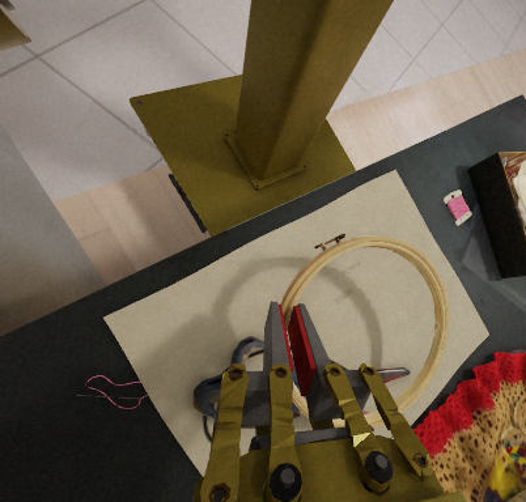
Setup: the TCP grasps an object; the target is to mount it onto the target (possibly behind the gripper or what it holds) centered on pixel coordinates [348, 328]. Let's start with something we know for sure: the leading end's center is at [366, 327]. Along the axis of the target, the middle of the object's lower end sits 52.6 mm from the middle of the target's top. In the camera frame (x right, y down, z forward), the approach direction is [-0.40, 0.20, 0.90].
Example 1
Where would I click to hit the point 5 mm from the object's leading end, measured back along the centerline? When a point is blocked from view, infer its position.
[369, 329]

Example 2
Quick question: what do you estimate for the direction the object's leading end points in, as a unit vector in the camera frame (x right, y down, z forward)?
[-0.38, -0.07, 0.92]

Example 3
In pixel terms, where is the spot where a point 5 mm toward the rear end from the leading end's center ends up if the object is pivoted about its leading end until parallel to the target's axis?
[369, 328]

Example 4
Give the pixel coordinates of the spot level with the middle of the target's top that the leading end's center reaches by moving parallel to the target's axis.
[339, 325]

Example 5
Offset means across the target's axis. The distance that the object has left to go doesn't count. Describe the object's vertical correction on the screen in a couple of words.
Move it down

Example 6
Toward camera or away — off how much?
9.7 mm toward the camera.

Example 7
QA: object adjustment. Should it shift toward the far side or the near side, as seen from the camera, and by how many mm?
Far side, 9.7 mm

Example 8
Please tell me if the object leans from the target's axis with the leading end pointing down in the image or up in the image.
Up

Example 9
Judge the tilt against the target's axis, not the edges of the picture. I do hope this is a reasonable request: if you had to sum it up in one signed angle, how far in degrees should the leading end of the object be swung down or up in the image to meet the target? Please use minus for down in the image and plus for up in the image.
-15°
